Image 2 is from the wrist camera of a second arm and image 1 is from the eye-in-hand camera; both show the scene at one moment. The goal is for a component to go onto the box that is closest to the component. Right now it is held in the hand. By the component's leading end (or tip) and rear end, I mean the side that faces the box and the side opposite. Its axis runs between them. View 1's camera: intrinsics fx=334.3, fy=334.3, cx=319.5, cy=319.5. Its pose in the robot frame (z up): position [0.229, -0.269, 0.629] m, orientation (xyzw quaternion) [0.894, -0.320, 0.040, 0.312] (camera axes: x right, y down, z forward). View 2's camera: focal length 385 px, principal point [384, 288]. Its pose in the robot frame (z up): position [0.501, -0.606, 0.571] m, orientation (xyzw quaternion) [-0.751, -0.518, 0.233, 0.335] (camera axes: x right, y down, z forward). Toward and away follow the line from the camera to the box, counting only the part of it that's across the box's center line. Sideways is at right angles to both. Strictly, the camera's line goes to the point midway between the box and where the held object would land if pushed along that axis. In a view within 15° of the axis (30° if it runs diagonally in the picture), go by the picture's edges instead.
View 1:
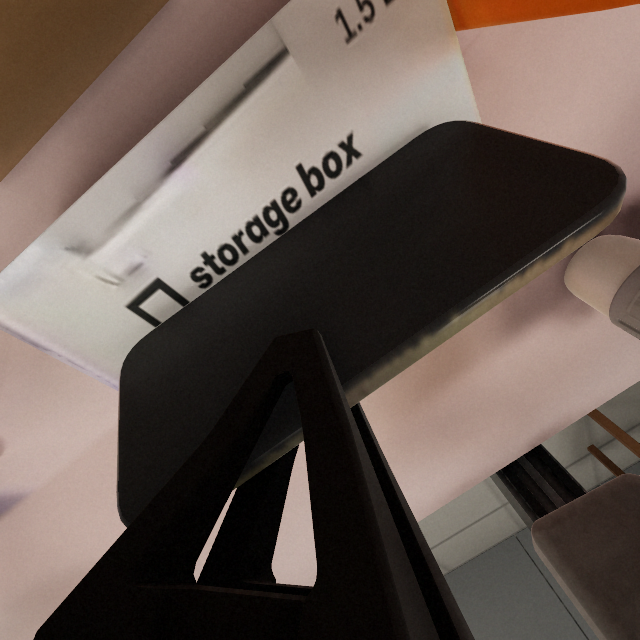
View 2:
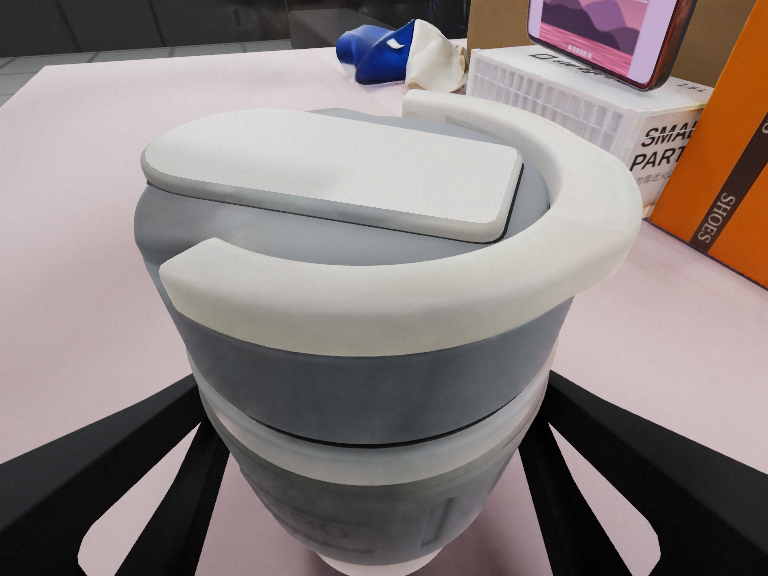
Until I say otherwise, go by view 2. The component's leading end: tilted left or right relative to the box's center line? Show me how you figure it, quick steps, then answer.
Leading end at [582, 62]
30 mm back along its center line: [590, 20]
If it were straight, that would be at [595, 19]
The difference has a component of 3.9 px left
At about 1.39 px/mm, that's 3.9 / 1.39 = 2.8 mm
Its rear end leans asin(2.8 / 30) = 5° that way, so its leading end points right
=> Right

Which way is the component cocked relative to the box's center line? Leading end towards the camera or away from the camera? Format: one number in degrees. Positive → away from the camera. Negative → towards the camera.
9

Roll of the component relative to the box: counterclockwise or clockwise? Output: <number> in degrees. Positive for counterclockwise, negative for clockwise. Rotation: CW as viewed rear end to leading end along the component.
-5

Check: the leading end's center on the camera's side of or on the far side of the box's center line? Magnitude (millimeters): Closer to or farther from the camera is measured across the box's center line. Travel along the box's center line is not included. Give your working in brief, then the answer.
View 2: leading end at [582, 62], box at [583, 68]
View 1: leading end at [284, 243], box at [255, 230]
Let g be the gap along the axis, d the offset away from view 2's camera, and s the offset to the right in view 2
s ≈ -2.4 mm
In view 2 it looks 4.3 mm out along the axis: 0.98 g + 0.19 d = 4.3
In view 1 it looks 9.3 mm across the axis (right is positive): -0.91 d + 0.41 s = 9.3
Solving: g = 6.6 mm, d = -11.3 mm
=> Camera's side, 11.3 mm

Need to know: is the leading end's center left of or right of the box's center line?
Left

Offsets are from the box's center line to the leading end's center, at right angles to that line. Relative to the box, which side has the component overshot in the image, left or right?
Left

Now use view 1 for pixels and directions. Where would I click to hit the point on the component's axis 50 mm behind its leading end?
[336, 315]

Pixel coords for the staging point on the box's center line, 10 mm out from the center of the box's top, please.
[258, 238]

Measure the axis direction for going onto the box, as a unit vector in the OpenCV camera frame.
[-0.27, -0.53, 0.80]

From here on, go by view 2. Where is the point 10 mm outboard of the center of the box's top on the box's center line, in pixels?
[587, 55]

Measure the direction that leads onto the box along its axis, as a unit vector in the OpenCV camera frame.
[0.00, 0.75, 0.67]

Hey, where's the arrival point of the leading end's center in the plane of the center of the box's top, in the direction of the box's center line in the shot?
[579, 71]

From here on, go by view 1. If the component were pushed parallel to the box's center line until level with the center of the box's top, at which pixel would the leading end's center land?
[281, 238]

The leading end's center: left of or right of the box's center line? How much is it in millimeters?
Right, 8.6 mm

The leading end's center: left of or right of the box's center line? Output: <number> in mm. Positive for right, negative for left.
8.6

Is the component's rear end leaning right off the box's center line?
Yes

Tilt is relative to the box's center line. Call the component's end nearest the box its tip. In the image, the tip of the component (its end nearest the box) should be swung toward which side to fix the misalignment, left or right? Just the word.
right
